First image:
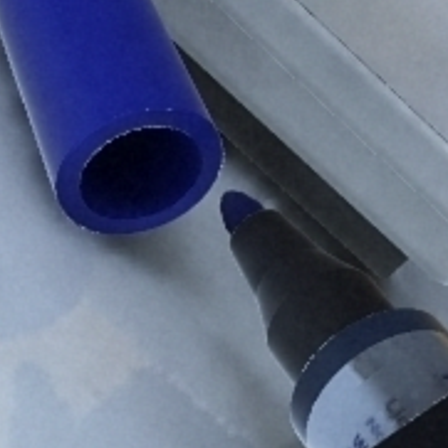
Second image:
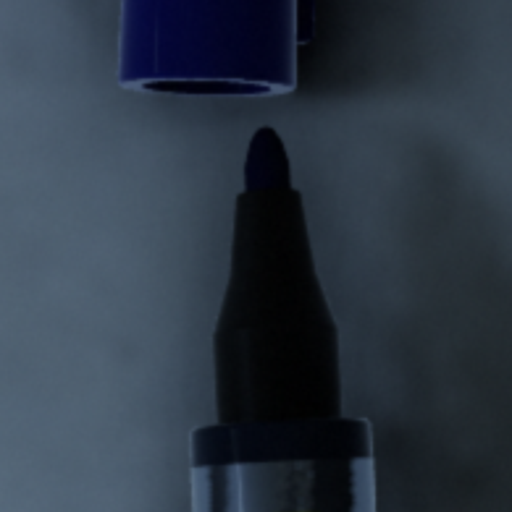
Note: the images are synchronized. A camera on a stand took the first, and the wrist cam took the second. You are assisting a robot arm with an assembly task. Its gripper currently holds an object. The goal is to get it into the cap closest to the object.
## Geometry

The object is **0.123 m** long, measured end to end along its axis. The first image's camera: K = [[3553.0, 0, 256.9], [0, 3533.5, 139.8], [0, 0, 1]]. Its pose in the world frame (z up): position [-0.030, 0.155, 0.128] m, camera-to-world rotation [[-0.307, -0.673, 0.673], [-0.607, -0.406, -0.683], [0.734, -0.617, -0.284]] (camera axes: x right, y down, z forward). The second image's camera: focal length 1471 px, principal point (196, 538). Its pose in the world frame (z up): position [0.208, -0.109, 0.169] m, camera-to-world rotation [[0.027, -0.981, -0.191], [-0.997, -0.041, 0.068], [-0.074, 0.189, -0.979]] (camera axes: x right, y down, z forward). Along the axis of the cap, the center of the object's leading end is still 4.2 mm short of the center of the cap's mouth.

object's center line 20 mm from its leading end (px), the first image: (317, 312)
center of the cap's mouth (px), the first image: (140, 173)
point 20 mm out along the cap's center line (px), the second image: (201, 280)
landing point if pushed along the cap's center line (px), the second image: (266, 82)
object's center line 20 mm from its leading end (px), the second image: (274, 323)
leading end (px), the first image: (226, 194)
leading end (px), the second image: (264, 126)
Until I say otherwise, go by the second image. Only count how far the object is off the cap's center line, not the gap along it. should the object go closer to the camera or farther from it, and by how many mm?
farther from the camera, 6 mm
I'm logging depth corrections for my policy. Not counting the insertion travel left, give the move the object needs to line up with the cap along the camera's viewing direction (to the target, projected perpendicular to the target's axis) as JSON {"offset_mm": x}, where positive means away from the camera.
{"offset_mm": 6}
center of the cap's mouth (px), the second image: (206, 87)
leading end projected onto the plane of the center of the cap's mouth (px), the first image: (214, 167)
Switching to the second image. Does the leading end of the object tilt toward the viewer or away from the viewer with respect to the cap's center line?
away
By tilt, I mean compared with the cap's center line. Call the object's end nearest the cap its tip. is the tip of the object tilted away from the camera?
yes
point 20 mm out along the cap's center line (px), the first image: (196, 305)
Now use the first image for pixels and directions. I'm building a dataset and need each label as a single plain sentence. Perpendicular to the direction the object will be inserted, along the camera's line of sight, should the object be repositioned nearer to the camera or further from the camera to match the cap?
It should be repositioned nearer to the camera.
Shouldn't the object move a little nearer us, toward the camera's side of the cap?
Yes
